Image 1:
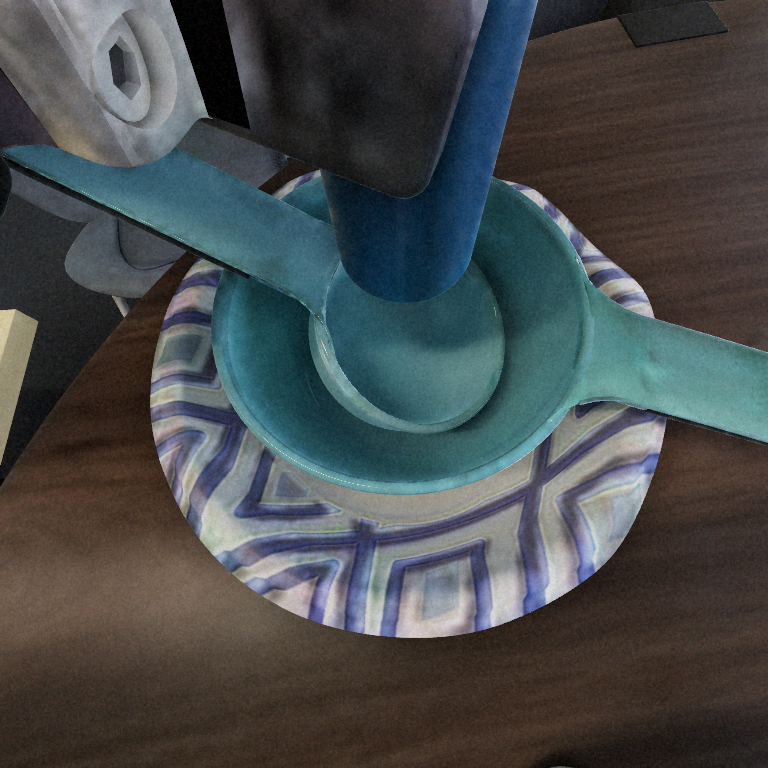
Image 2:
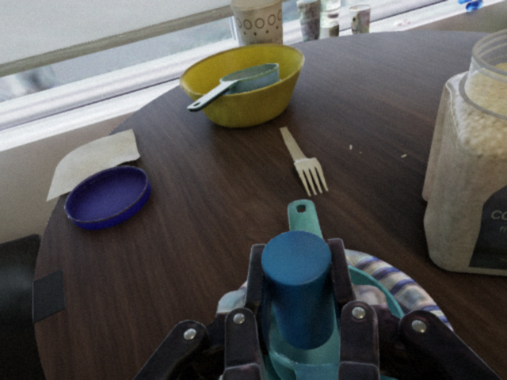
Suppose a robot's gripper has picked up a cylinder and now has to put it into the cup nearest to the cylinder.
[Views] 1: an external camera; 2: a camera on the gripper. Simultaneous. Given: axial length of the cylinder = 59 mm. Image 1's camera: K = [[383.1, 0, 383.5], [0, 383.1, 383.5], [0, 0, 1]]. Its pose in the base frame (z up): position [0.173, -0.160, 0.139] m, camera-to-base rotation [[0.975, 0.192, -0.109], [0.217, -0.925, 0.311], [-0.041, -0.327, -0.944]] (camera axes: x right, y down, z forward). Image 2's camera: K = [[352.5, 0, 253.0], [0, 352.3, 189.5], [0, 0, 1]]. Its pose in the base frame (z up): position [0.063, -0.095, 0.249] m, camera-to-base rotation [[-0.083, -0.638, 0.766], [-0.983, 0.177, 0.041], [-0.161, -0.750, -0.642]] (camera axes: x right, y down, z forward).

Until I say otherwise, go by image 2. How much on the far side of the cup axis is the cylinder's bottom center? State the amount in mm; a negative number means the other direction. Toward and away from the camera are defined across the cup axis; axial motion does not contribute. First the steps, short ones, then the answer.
Image 2: bottom at (306, 322), cup at (323, 325)
Image 1: bottom at (405, 247), cup at (399, 299)
Let g be the gap along the axis, d the offset away from image 2's camera, and s the offset to the right in image 2
s ≈ -9.3 mm
In image 2 it looks 1.6 mm out along the axis: 0.47 g + 0.88 d + 0.04 s = 1.6
In image 1 it looks 11.8 mm out along the axis: 0.52 g - 0.28 d - 0.81 s = 11.8
Solving: g = 7.3 mm, d = -1.7 mm
Answer: -1.7
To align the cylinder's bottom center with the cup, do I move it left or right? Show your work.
Bottom at (306, 322), cup at (323, 325)
Gap along the axis ≈ 7.3 mm
Pushed straight in, it lands at (306, 329)
Its miss has a component of 16.8 px left
Scale that way ≈ 1.81 px/mm
Offset = 16.8 / 1.81 = 9.3 mm
Answer: right
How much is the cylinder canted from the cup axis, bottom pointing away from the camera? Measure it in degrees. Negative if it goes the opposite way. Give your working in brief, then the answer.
If it were straight, the cylinder would be seen about 28° from end-on
It's seen about 28° from end-on
Its upper end leans 28 - 28 = 0°
Answer: 0
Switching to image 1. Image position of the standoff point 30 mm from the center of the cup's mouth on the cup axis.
(398, 203)
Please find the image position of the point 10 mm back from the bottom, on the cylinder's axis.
(406, 214)
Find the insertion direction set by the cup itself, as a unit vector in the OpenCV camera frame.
[0.04, 0.33, 0.94]
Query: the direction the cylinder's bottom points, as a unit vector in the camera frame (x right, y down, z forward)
[0.04, 0.34, 0.94]
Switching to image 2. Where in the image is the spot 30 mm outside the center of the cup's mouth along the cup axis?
(321, 296)
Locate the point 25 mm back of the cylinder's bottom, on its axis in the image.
(302, 297)
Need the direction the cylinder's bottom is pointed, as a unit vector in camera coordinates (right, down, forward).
[0.17, 0.75, 0.64]
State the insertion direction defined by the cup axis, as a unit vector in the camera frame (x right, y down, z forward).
[0.16, 0.75, 0.64]
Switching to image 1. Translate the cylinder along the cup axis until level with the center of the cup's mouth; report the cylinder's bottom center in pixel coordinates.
(405, 266)
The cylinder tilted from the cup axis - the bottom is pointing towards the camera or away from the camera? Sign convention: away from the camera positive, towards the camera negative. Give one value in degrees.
-1
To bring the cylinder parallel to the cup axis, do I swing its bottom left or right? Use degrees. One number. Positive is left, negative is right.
0
